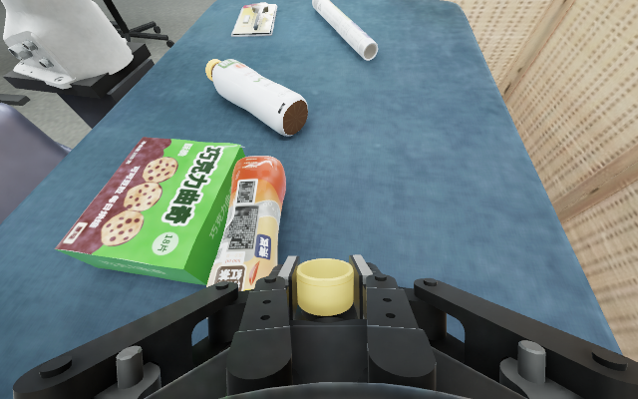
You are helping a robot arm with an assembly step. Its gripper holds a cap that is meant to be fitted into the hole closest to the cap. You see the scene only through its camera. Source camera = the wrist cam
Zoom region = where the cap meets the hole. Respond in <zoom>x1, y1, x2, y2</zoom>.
<zoom>240, 230, 370, 360</zoom>
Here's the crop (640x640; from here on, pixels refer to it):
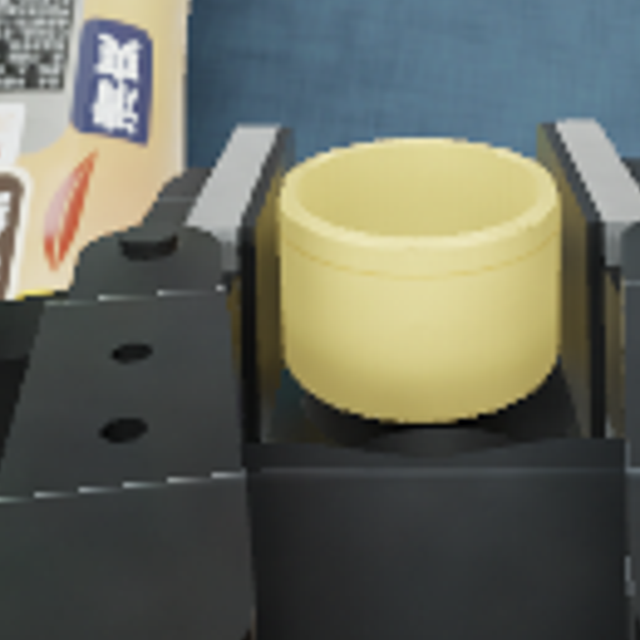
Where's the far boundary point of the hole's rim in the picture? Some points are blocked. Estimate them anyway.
(440, 337)
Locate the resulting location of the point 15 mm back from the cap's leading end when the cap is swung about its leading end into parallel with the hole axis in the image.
(417, 213)
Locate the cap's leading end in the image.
(420, 349)
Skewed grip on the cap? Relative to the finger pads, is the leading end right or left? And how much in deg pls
0°
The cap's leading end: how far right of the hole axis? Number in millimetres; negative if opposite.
-2.3
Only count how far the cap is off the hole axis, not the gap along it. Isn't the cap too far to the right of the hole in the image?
No
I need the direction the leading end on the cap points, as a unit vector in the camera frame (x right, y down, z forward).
[0.02, 0.99, 0.10]
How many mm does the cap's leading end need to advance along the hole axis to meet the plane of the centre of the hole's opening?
5.6 mm
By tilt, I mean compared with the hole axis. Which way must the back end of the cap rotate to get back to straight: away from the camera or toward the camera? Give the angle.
Away from the camera, 6°
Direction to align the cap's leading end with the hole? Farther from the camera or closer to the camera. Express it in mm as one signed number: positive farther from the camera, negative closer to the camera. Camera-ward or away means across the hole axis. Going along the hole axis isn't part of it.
+1.6
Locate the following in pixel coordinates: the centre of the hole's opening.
(442, 393)
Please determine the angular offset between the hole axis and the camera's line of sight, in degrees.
66°
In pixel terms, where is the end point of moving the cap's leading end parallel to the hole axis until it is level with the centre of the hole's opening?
(421, 400)
